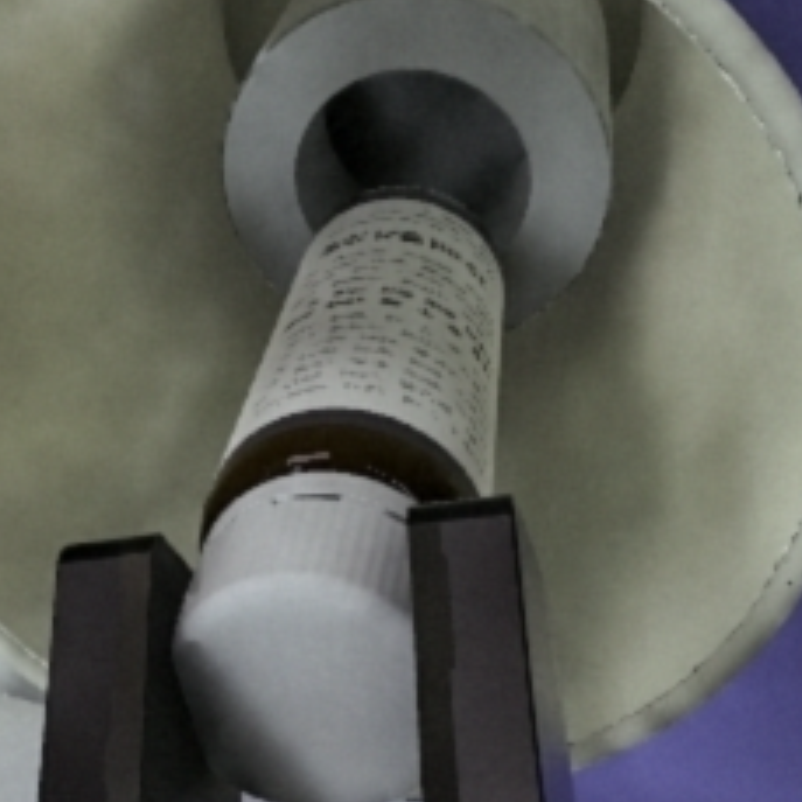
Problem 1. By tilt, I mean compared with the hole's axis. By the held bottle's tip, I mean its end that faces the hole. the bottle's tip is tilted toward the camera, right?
no

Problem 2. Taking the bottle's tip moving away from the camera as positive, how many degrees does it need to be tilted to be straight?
-5°

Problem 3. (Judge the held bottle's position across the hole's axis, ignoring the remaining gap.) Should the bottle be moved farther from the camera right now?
No

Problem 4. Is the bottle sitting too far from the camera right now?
Yes

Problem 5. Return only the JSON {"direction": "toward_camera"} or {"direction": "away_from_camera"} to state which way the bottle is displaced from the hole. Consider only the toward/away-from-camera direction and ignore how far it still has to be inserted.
{"direction": "away_from_camera"}
